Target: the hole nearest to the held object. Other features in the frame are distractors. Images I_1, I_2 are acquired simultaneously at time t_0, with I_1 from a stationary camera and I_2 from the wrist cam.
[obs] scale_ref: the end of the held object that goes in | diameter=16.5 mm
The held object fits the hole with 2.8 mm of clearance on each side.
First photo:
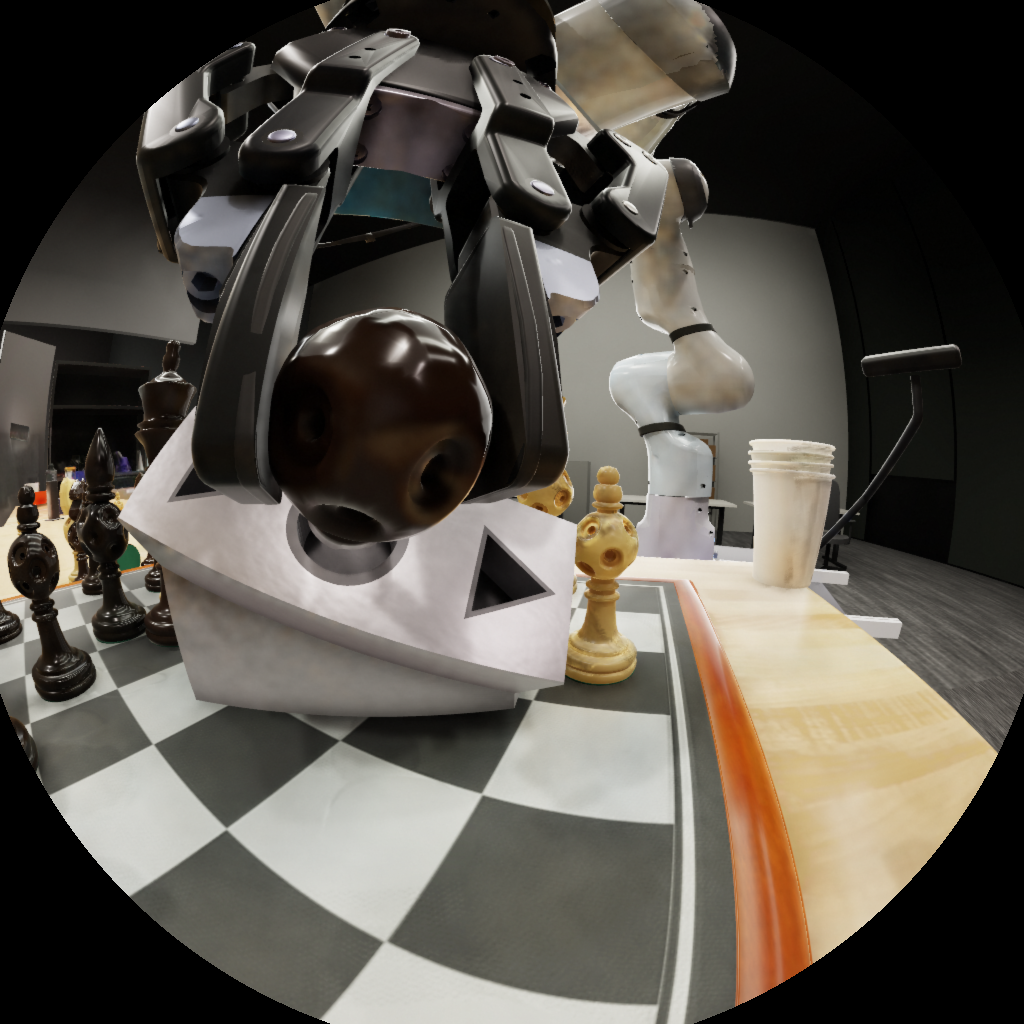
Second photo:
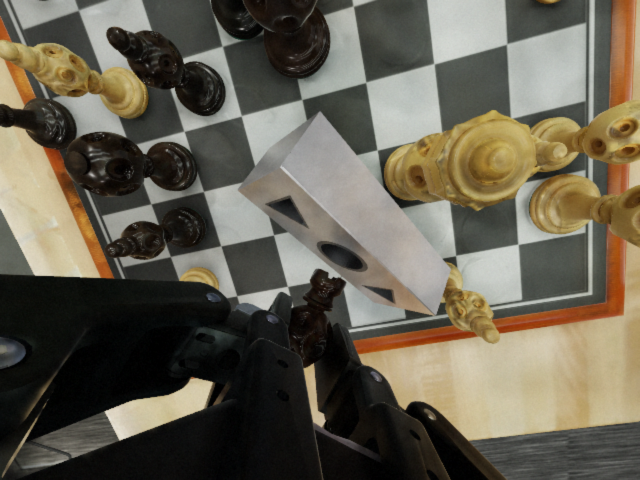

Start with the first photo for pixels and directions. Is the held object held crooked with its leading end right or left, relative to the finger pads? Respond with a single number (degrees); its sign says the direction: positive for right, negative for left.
-4

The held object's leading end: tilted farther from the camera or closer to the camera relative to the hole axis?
Farther

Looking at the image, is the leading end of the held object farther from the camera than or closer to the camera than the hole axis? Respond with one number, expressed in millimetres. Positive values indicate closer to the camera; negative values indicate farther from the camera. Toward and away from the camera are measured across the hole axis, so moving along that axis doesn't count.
1.7

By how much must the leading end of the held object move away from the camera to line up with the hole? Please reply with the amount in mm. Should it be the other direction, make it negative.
1.7

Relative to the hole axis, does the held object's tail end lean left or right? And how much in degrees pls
6 degrees right

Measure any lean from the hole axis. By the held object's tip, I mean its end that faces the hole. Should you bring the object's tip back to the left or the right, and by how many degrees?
The right, 6°
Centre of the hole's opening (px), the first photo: (348, 525)
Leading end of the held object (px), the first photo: (348, 509)
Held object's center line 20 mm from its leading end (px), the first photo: (365, 462)
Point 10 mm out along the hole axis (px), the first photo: (349, 500)
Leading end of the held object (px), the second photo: (331, 274)
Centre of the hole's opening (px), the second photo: (341, 257)
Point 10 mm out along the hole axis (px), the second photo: (332, 274)
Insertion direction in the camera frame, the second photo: [0.46, -0.81, 0.36]
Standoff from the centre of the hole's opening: 9.6 mm
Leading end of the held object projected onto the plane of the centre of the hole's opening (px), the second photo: (340, 257)
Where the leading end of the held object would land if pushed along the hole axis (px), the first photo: (347, 532)
